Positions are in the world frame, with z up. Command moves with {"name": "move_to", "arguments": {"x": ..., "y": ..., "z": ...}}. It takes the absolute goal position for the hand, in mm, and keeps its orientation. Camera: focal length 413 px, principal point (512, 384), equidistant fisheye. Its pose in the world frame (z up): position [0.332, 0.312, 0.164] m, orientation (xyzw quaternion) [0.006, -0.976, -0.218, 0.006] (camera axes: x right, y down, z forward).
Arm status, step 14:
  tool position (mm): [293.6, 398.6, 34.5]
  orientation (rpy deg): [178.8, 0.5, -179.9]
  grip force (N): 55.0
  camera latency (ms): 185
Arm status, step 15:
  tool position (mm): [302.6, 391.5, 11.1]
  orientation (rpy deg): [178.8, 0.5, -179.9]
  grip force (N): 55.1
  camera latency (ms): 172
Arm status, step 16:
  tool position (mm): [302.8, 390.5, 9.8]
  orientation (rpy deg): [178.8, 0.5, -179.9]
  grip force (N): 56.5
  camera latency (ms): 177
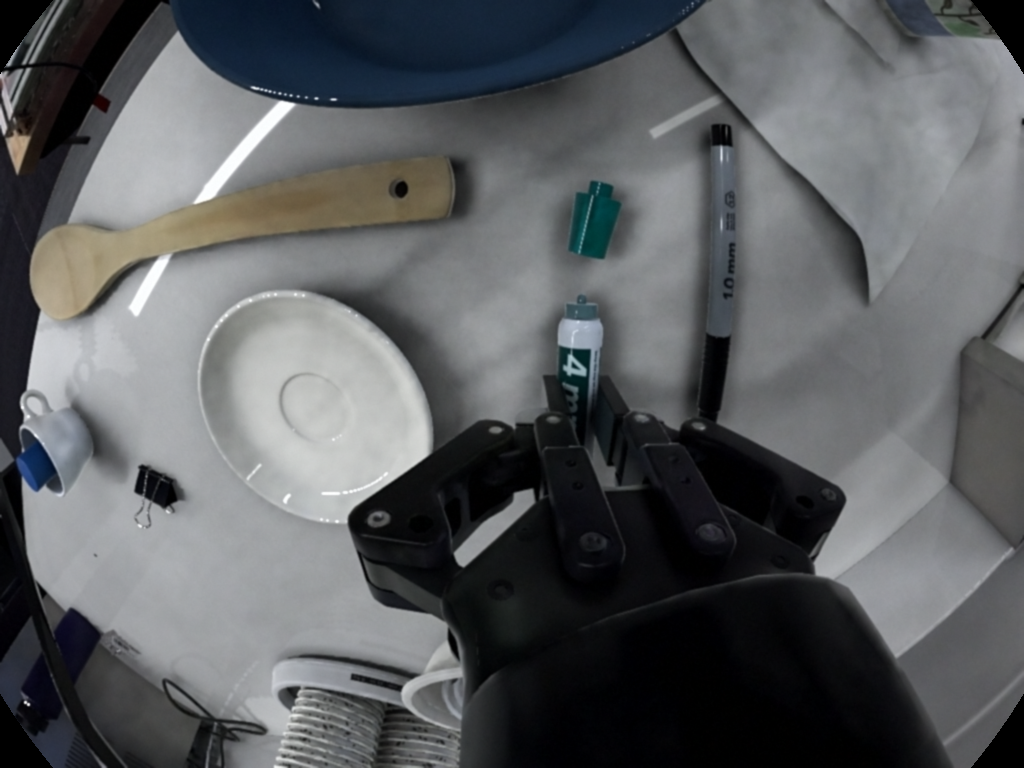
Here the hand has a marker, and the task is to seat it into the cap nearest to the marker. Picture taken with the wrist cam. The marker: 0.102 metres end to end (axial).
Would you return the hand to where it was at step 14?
{"name": "move_to", "arguments": {"x": 293.6, "y": 398.6, "z": 34.5}}
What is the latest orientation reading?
[178.8, 0.5, -179.9]
